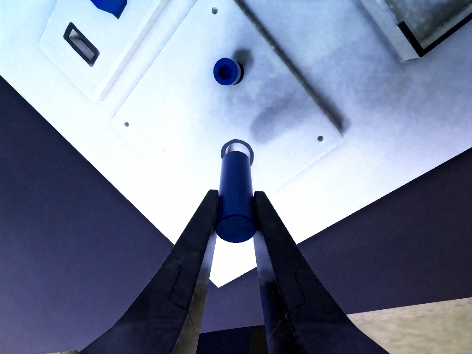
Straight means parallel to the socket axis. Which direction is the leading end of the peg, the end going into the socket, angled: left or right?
left
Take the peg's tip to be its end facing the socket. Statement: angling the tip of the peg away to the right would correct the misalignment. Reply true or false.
true
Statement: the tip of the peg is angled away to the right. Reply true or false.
false
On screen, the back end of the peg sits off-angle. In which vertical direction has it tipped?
Down
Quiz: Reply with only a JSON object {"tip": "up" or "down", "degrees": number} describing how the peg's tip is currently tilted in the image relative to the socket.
{"tip": "up", "degrees": 12}
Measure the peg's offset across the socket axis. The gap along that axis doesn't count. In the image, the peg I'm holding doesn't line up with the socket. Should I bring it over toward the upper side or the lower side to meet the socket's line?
lower
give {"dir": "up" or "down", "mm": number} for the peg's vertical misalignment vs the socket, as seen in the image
{"dir": "up", "mm": 2.5}
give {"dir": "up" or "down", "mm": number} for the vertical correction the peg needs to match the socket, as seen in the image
{"dir": "down", "mm": 2.5}
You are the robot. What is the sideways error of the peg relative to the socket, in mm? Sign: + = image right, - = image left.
+3.8 mm
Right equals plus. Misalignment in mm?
3.8 mm
